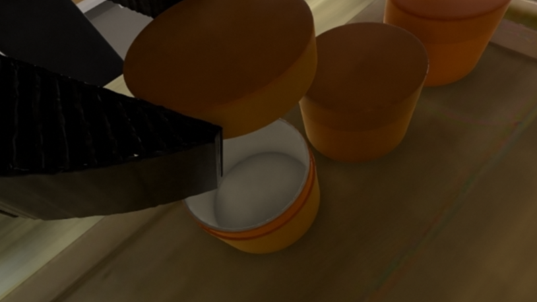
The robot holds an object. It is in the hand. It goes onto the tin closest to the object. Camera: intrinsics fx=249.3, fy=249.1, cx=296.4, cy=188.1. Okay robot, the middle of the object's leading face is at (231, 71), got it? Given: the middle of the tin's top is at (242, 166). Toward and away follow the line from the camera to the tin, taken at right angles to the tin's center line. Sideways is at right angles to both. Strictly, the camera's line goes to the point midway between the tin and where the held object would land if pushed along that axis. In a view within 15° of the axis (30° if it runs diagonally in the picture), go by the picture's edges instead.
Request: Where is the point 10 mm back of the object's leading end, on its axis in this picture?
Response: (216, 39)

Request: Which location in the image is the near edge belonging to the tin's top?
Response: (271, 223)

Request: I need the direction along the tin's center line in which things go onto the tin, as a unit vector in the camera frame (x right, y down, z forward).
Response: [0.15, 0.44, 0.89]

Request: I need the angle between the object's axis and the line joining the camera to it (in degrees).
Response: 56

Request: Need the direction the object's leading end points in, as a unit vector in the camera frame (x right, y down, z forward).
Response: [0.15, 0.45, 0.88]

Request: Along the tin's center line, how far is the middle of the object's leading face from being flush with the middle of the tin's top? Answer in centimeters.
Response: 2.56 cm

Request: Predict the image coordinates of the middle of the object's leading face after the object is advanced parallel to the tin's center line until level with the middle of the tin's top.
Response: (256, 127)

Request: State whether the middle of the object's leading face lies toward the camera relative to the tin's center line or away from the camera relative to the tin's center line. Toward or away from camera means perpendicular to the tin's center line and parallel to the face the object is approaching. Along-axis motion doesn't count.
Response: Away
